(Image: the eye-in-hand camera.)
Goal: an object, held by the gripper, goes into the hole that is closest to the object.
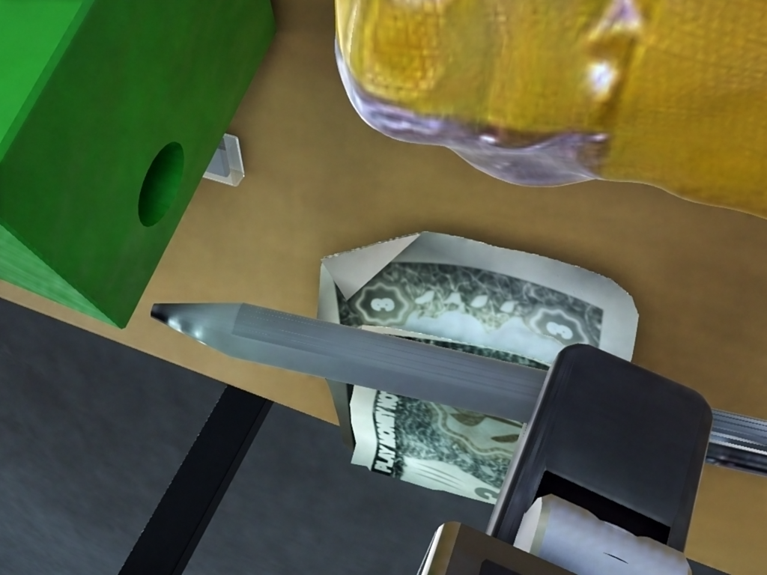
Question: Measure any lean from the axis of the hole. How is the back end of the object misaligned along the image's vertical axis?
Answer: Tilted up

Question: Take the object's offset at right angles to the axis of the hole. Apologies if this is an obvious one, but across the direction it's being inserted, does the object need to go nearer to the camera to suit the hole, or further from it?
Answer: further

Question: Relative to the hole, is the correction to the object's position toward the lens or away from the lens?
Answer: Away from the lens

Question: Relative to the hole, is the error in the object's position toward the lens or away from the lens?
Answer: Toward the lens

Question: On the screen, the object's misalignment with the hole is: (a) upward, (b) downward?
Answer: (b) downward

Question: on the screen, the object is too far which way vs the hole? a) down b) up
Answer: a

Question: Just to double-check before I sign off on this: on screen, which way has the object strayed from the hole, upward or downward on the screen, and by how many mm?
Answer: Downward, 17.3 mm

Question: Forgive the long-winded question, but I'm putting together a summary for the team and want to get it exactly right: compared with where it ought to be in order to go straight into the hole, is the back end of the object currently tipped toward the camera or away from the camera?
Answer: Away

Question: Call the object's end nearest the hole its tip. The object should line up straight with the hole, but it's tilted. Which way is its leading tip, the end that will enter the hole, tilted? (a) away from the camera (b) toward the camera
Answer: b
